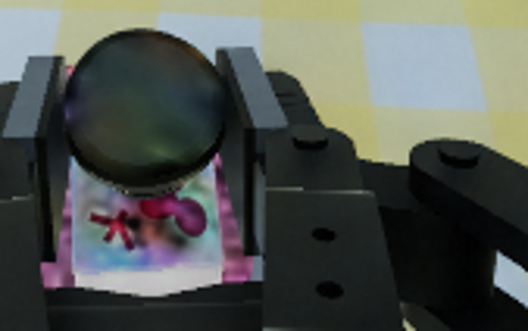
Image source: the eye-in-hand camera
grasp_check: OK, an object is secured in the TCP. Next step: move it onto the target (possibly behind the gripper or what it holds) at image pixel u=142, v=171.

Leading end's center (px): (142, 150)
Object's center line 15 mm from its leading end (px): (141, 124)
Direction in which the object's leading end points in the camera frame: [0.05, 0.48, 0.88]
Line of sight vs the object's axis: 19°
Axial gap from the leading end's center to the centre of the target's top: 5.4 mm
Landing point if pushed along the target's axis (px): (143, 163)
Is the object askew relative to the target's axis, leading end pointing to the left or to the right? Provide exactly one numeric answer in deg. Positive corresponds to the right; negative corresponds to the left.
0
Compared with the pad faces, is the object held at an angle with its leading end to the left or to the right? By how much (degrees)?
0°
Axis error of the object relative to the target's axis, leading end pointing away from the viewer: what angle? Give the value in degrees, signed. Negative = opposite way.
11
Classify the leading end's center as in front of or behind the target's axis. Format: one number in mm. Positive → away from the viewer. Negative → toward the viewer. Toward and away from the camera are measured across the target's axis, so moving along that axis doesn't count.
1.9
